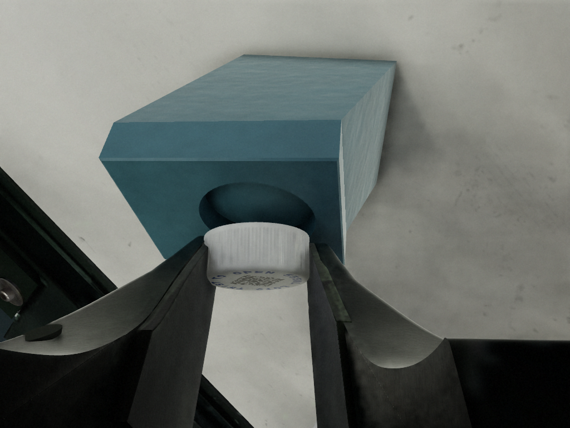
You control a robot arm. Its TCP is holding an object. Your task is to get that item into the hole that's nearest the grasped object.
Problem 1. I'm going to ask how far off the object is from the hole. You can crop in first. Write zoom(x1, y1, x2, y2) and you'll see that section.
zoom(130, 120, 370, 360)
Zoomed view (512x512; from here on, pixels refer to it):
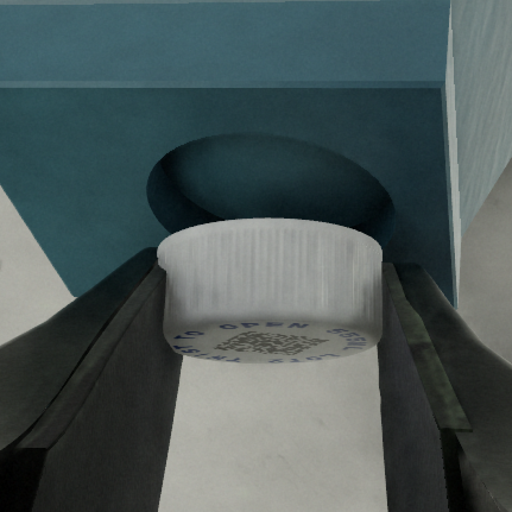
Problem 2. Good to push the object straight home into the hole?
Not yet. Swing the object's back end 8.7° left and 13.8° closer to the camera, pivoting on its leading end. Then slide it straight in.
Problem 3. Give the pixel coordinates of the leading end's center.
(270, 253)
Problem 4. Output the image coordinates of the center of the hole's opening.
(270, 211)
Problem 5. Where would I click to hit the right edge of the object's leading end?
(380, 255)
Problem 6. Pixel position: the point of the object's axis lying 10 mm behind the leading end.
(269, 325)
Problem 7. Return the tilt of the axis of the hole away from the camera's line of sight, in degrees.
56.9°
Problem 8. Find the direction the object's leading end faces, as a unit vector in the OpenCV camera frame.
[-0.01, -0.94, 0.34]
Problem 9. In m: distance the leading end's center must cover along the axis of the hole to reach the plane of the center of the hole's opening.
0.0066 m
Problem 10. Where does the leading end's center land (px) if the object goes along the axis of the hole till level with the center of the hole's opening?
(277, 212)
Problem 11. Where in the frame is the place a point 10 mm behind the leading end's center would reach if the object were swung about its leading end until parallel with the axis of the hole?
(259, 318)
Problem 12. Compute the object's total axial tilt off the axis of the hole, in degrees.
16.3°
